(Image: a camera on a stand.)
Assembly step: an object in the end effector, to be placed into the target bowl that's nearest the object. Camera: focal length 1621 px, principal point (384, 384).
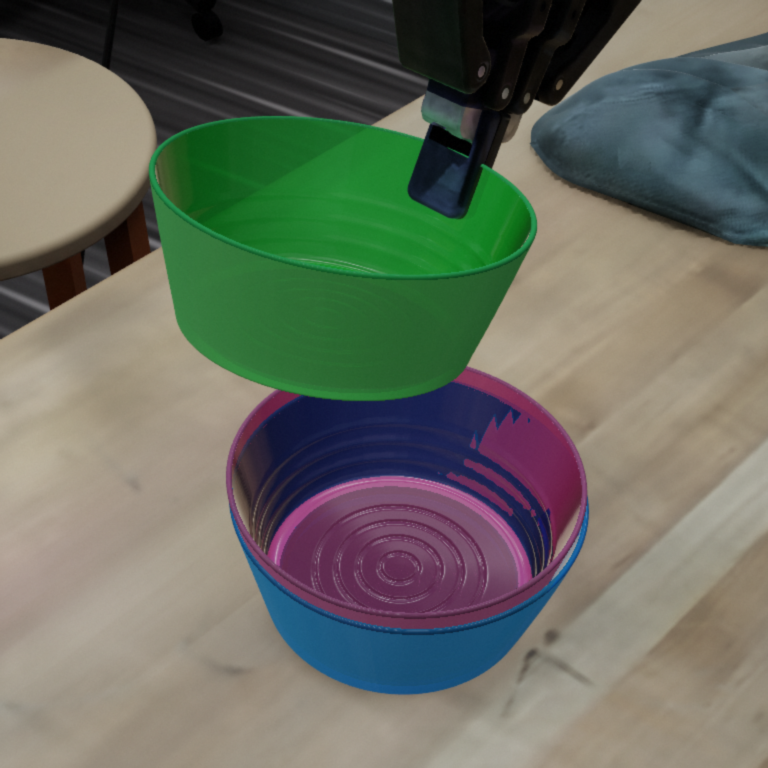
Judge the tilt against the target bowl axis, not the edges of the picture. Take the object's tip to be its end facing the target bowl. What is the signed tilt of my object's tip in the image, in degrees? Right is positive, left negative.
-6°
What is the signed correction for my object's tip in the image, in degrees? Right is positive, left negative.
6°
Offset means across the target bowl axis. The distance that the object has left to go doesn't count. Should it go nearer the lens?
Yes
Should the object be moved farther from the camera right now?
No
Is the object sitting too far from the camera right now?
Yes
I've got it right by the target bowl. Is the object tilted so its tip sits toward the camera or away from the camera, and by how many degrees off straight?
Tip toward the camera, 13°
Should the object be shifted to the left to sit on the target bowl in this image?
No
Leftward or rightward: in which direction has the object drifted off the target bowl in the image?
Leftward
